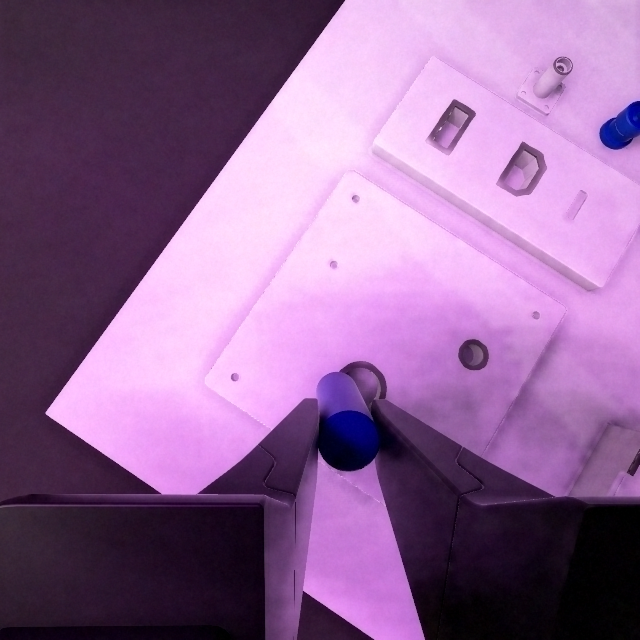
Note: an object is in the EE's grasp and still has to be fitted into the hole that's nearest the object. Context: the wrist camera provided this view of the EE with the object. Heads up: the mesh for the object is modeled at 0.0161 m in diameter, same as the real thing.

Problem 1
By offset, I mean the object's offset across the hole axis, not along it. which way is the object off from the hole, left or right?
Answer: left
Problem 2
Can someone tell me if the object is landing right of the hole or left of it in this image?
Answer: It's landing left of it.
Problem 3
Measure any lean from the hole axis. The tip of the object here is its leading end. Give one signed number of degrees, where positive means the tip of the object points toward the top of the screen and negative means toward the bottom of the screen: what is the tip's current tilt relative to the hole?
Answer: 9
